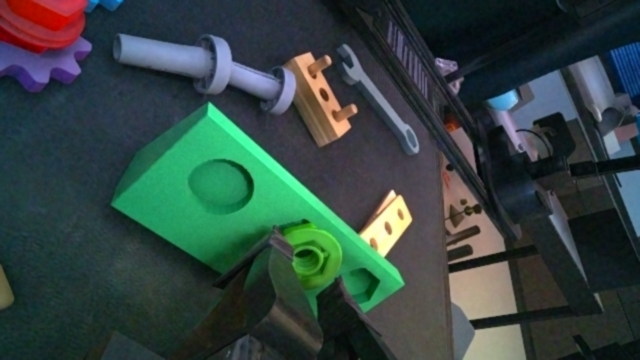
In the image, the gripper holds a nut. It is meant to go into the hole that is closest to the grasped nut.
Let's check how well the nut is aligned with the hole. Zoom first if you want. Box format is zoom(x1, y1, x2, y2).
zoom(230, 180, 370, 320)
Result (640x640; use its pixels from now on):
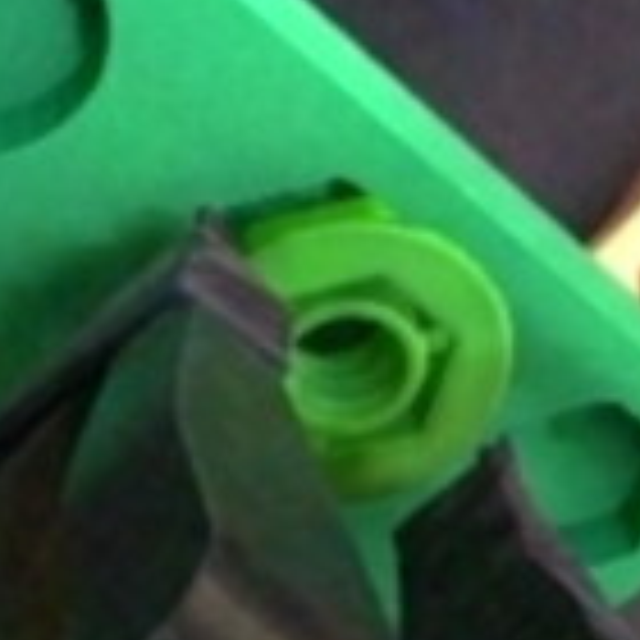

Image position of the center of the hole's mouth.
(296, 296)

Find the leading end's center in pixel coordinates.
(329, 303)

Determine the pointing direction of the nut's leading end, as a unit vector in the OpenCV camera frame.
[-0.17, -0.40, 0.90]

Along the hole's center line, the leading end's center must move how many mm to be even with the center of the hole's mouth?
2.1 mm

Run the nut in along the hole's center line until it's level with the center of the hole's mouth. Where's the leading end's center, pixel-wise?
(327, 290)

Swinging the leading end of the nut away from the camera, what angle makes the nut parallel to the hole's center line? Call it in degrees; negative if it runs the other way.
-8
